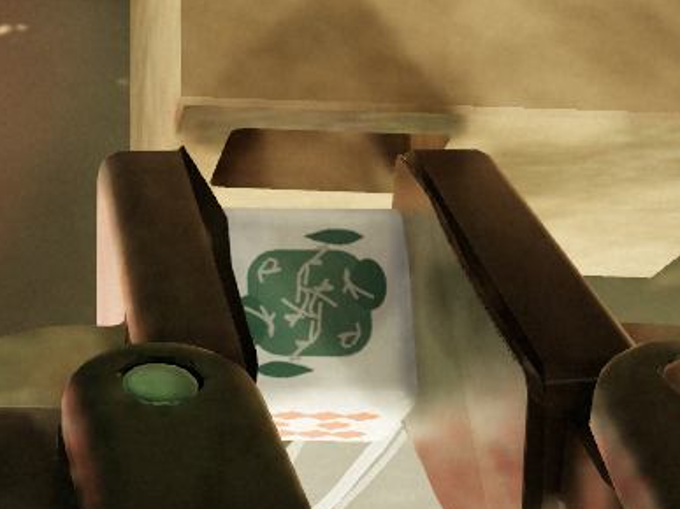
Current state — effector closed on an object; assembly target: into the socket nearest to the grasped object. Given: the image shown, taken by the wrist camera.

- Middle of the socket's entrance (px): (324, 162)
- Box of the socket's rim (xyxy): [207, 127, 454, 194]
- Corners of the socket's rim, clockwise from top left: (232, 127), (454, 135), (409, 194), (207, 187)
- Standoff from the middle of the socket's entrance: 6.6 mm
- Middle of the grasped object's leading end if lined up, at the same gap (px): (327, 239)
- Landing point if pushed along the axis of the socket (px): (290, 153)
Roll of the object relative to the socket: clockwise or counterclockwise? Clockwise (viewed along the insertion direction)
Counterclockwise
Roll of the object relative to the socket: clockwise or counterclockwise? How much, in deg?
Counterclockwise, 2°
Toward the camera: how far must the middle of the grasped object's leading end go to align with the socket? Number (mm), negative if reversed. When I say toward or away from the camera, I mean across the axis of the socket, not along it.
-2.6
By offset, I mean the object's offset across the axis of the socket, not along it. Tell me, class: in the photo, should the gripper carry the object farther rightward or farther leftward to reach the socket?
It should carry it farther rightward.
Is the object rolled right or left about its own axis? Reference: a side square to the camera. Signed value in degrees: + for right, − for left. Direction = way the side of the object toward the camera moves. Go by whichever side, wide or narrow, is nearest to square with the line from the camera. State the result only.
7
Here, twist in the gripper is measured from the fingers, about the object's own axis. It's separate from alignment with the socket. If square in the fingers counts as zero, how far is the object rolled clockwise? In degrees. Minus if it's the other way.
-4
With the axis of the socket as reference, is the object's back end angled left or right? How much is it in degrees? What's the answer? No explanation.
Right, 1°
